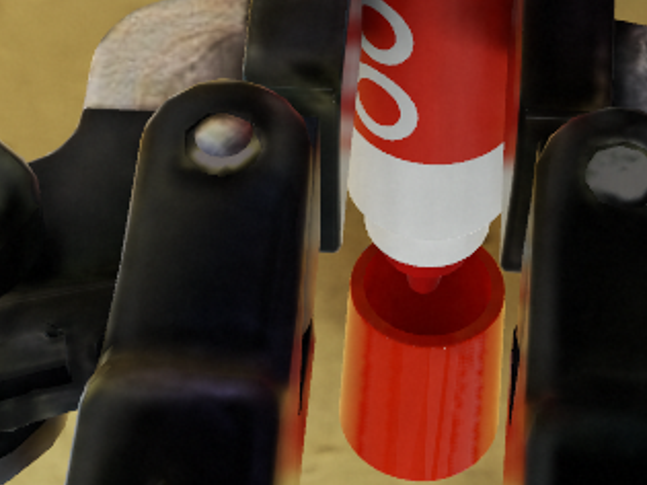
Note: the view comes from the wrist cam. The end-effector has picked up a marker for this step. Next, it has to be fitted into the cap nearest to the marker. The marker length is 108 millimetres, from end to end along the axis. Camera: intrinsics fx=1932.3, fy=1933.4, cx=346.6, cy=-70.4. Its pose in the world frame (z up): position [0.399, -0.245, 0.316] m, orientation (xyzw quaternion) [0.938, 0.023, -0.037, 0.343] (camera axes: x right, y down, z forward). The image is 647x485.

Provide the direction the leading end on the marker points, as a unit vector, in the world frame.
[0.01, -1.00, -0.01]
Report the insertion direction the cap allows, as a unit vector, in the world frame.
[0.00, -1.00, 0.00]
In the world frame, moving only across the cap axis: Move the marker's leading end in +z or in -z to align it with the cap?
-z
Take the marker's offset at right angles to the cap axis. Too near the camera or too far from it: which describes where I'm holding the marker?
Too near the camera.
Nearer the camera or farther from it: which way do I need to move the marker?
Farther from it.
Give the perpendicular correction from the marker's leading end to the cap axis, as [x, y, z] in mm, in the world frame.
[0.4, 0.0, -2.0]
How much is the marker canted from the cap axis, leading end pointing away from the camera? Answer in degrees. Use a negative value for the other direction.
1
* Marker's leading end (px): (423, 281)
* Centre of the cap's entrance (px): (427, 284)
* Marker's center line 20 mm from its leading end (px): (430, 150)
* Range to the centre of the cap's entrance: 20.8 cm
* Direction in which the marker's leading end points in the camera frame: [-0.01, 0.76, 0.66]
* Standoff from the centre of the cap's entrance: 3 mm
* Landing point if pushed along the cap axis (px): (422, 298)
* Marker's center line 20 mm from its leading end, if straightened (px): (432, 148)
